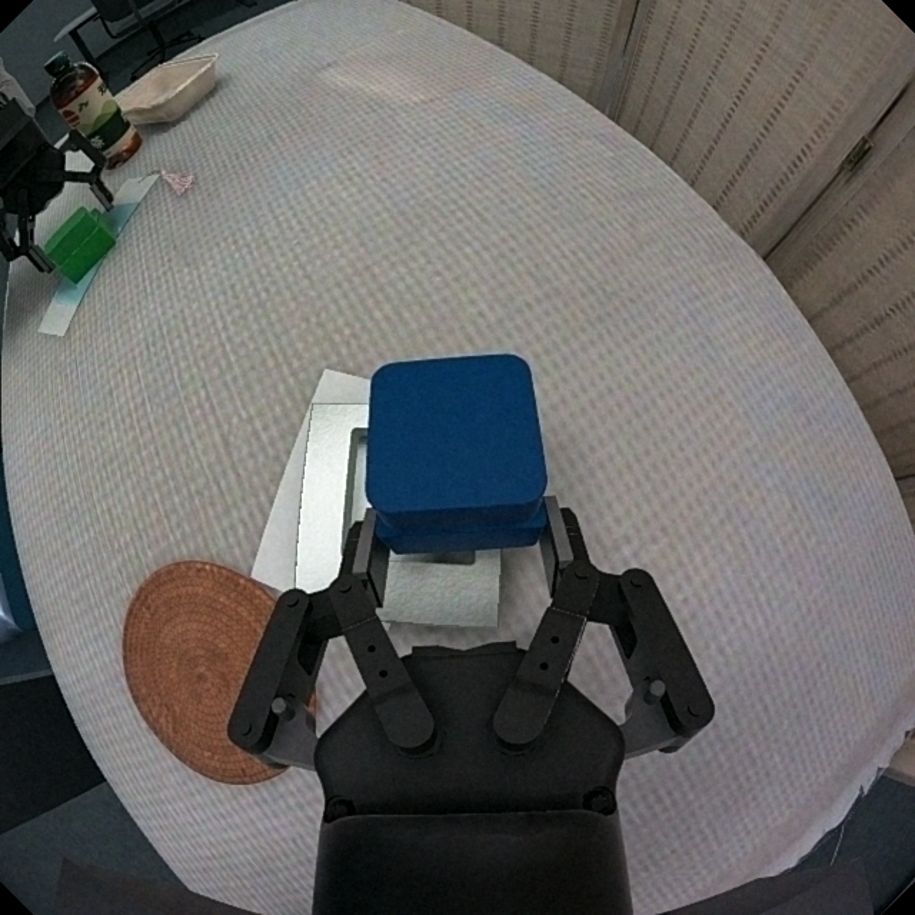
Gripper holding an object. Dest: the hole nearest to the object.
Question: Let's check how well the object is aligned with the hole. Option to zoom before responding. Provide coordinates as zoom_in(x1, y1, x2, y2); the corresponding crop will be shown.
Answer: zoom_in(290, 250, 710, 670)
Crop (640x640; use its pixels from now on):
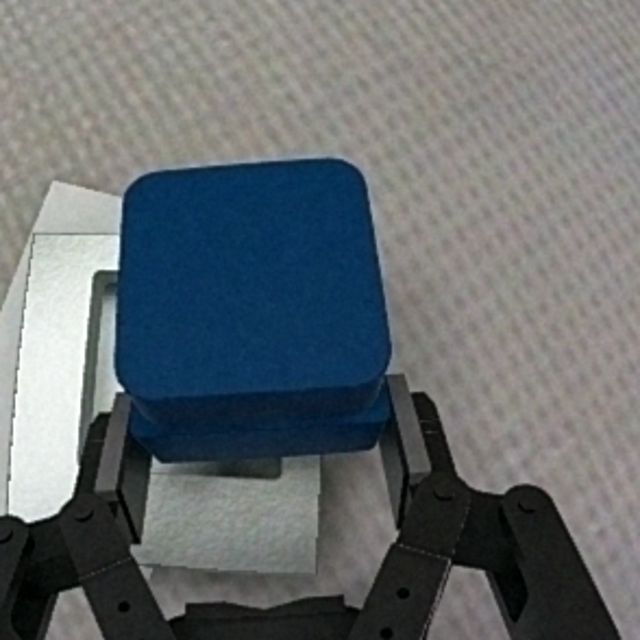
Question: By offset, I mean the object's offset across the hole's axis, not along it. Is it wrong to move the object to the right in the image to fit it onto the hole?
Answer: Yes
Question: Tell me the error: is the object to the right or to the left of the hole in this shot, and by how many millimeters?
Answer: To the right, 25.6 millimeters
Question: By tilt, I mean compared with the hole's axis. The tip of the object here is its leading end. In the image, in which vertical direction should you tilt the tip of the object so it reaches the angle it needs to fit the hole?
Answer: Up
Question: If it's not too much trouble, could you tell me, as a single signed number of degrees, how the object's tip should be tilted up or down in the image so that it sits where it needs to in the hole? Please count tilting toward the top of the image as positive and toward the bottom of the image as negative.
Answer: +13°
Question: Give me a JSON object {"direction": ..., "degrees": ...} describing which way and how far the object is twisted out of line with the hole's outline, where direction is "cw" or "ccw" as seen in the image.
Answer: {"direction": "ccw", "degrees": 6}
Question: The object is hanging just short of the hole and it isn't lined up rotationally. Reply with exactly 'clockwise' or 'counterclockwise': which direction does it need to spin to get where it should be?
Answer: clockwise
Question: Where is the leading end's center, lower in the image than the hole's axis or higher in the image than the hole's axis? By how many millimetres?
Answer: Higher, 3.1 mm
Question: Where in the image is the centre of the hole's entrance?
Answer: [182, 372]
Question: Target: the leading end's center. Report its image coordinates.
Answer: [259, 354]
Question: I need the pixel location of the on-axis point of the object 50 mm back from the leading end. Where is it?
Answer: [248, 275]
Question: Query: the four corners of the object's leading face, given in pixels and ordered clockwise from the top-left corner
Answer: [157, 269], [353, 255], [376, 450], [155, 464]
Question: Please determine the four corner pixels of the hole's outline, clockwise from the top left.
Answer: [93, 269], [290, 276], [281, 481], [75, 467]
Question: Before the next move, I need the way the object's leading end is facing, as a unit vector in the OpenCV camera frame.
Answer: [0.06, 0.42, 0.91]
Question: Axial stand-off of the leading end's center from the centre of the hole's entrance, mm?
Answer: Unclear when looking along the axis: about 3 to 26 mm. A look from the side would help.
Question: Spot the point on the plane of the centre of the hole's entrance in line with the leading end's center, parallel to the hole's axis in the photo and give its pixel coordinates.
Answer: [260, 363]
